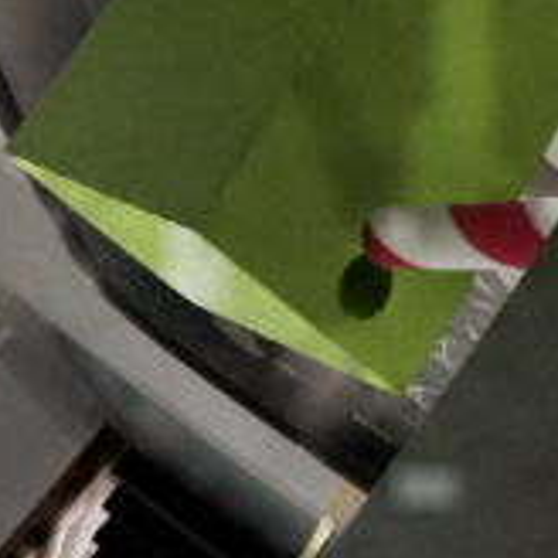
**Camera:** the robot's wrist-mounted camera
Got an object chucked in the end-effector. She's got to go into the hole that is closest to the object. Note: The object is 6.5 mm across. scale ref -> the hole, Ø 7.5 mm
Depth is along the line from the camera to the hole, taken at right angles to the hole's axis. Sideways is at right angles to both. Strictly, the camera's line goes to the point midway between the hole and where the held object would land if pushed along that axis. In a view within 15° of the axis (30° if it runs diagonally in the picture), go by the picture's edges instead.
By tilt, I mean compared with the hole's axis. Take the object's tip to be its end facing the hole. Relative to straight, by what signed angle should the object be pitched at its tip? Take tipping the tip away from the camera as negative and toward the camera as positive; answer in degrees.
+8°

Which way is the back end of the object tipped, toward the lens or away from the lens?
Toward the lens

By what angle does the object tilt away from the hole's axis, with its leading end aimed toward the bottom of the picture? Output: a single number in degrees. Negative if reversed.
11

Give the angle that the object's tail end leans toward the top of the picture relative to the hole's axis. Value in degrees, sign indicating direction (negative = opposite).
11
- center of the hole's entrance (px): (366, 286)
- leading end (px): (386, 237)
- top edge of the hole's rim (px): (378, 252)
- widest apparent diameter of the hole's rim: 70 px
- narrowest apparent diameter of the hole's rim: 51 px
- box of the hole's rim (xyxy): [338, 252, 392, 319]
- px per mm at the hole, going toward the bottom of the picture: 9.3
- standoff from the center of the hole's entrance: 2 mm
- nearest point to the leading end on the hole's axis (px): (376, 290)
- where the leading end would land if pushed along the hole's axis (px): (376, 233)
